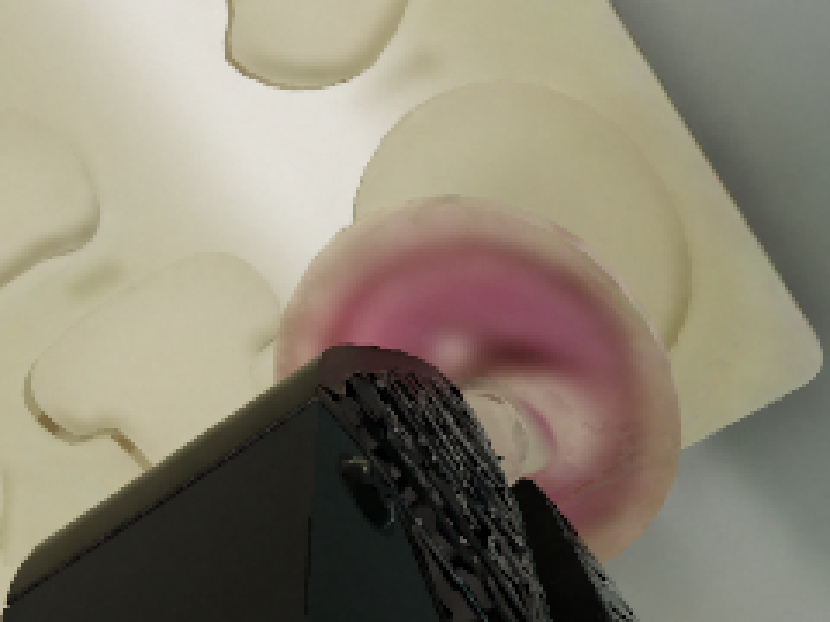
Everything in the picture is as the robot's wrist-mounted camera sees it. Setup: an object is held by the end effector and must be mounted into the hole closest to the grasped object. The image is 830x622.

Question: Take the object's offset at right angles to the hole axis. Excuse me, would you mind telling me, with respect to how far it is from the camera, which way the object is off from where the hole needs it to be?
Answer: Too far from the camera
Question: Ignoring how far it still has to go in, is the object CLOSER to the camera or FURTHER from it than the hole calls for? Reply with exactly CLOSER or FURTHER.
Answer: FURTHER
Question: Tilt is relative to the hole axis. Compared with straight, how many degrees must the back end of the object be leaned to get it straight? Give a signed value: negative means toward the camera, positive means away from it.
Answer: -4.1°
